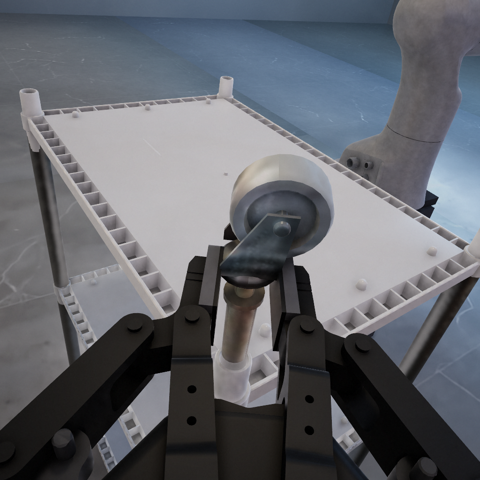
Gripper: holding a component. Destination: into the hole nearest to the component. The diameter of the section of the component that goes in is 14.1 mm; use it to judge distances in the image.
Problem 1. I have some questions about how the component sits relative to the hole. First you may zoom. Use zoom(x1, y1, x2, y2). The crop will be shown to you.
zoom(180, 270, 310, 400)
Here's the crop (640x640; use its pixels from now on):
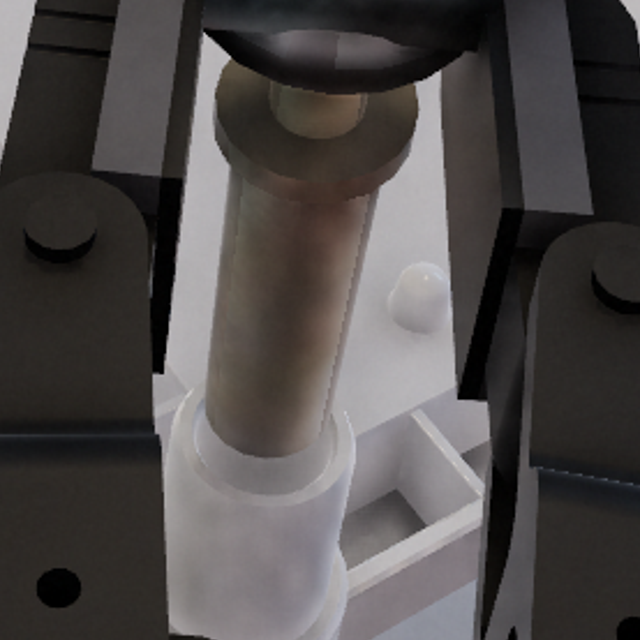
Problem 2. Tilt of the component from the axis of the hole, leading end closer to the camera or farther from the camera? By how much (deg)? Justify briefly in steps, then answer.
If it were straight, the component would be seen about 38° from end-on
It's seen about 32° from end-on
Its top leans 38 - 32 = 6° closer to the camera, so its leading end points farther from the camera
=> 6° farther
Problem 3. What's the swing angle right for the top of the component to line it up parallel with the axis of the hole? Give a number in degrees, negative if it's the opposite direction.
-1
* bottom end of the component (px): [266, 416]
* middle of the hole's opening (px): [265, 432]
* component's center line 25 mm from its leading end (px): [297, 280]
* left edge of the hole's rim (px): [195, 418]
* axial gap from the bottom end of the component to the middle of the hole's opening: 2.2 mm
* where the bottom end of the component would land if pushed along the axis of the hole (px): [263, 429]
